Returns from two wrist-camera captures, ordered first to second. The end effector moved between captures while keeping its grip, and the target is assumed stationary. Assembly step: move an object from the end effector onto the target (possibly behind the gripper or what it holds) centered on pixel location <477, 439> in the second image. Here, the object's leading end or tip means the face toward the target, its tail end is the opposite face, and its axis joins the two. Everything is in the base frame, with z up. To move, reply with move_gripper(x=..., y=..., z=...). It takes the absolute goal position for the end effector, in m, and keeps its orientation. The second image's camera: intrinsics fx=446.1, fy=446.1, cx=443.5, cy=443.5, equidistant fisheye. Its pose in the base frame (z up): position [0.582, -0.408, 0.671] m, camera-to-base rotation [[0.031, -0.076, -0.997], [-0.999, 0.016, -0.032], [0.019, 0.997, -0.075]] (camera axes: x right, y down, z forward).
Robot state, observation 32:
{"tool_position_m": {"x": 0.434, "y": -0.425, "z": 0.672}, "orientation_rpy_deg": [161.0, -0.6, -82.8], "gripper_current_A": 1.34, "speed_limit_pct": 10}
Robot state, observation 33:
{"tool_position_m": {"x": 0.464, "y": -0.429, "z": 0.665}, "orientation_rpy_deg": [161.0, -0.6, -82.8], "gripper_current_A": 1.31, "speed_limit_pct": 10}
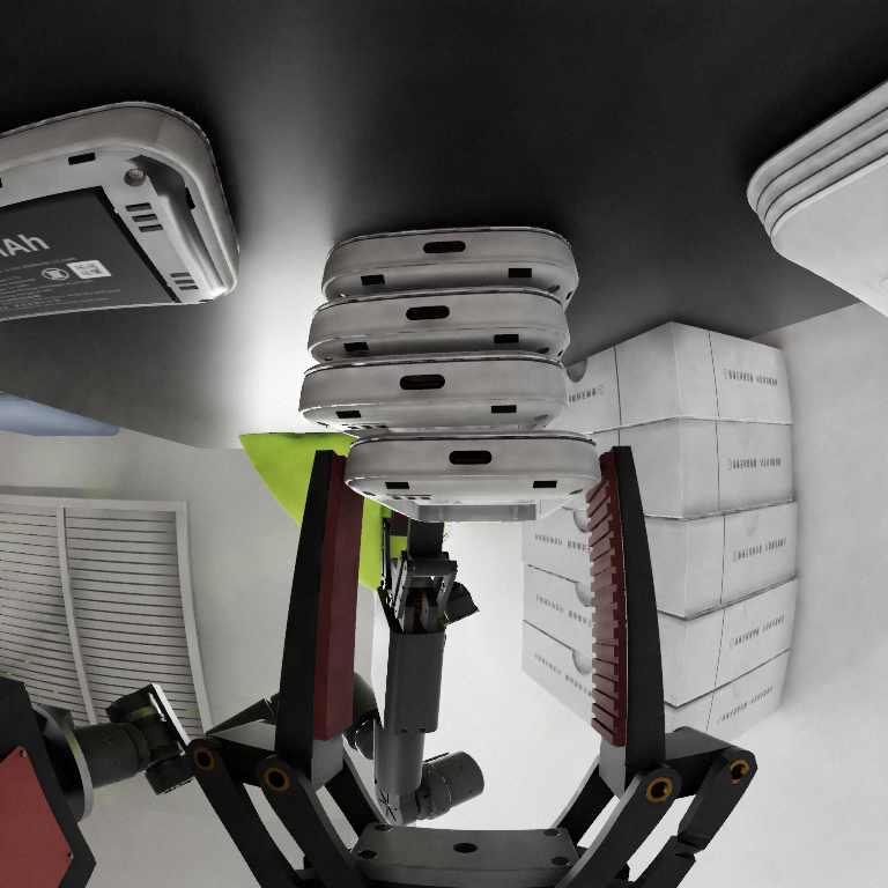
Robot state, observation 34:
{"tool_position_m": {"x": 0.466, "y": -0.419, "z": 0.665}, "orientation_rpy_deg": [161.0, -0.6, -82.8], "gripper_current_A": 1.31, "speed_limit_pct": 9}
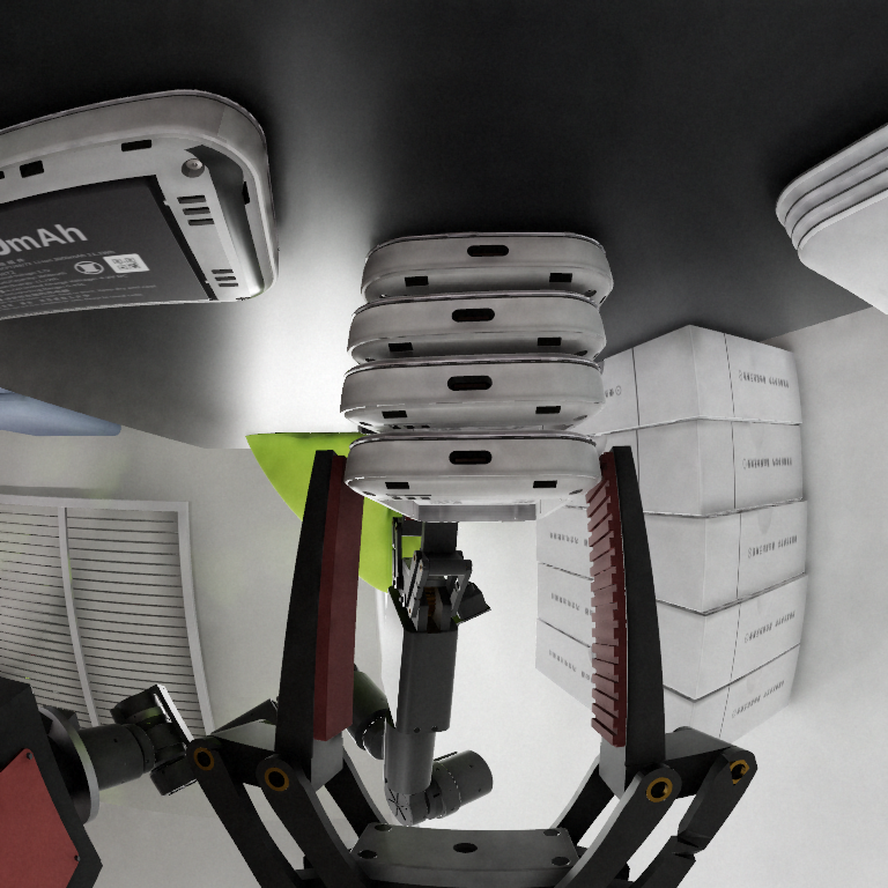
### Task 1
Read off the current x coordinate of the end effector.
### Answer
0.466
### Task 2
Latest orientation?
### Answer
[161.0, -0.6, -82.8]
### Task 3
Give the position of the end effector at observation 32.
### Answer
{"x": 0.434, "y": -0.425, "z": 0.672}
